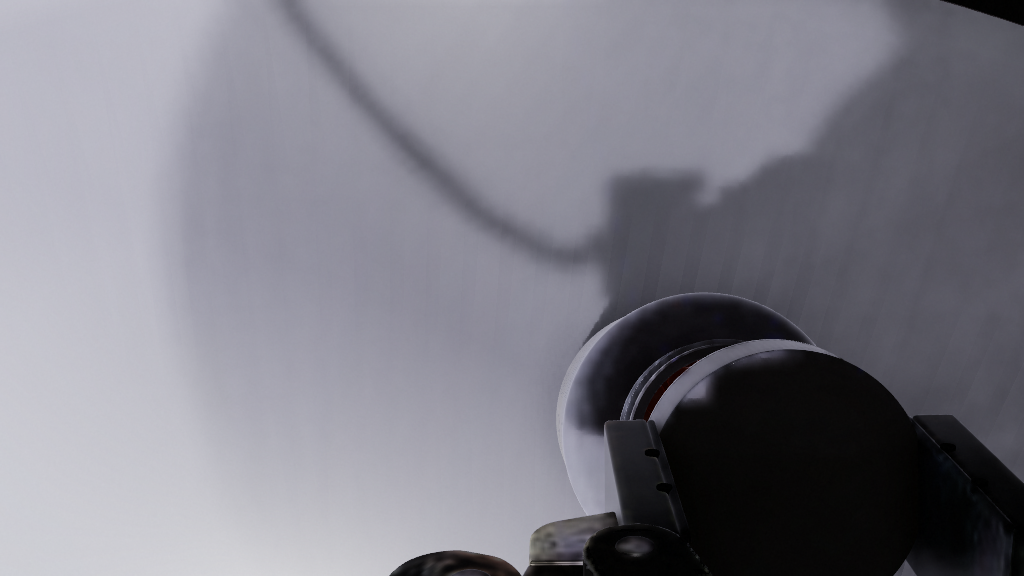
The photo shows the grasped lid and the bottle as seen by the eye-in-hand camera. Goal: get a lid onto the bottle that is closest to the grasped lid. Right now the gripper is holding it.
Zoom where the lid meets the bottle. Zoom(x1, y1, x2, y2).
zoom(570, 186, 960, 576)
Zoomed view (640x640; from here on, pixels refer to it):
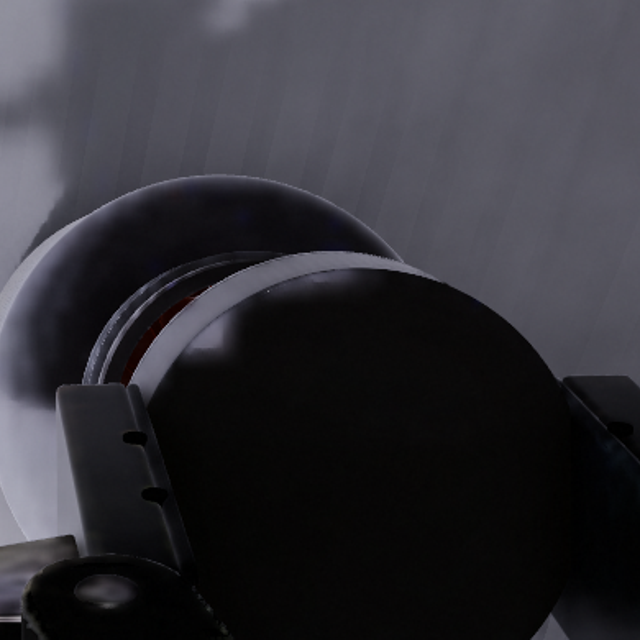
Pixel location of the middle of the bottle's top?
(261, 424)
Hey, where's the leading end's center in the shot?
(328, 468)
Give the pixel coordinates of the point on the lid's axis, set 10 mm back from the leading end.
(354, 493)
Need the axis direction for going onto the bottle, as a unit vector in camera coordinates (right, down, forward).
[0.02, 0.07, 1.00]
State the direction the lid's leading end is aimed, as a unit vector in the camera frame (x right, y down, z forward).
[0.00, -0.06, 1.00]
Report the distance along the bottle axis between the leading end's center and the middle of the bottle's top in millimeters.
Hard to tell from nearly end-on: roughly 17 to 38 mm. A side view would settle it.
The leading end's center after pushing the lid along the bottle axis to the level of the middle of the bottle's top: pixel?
(276, 444)
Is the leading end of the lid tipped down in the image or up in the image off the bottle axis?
Up
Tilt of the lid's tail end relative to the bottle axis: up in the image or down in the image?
Down
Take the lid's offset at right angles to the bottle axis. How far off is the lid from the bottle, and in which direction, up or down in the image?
2.1 mm down
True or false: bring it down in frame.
False
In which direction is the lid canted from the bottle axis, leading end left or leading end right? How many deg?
Left, 1 degree
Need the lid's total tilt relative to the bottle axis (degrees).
7 degrees
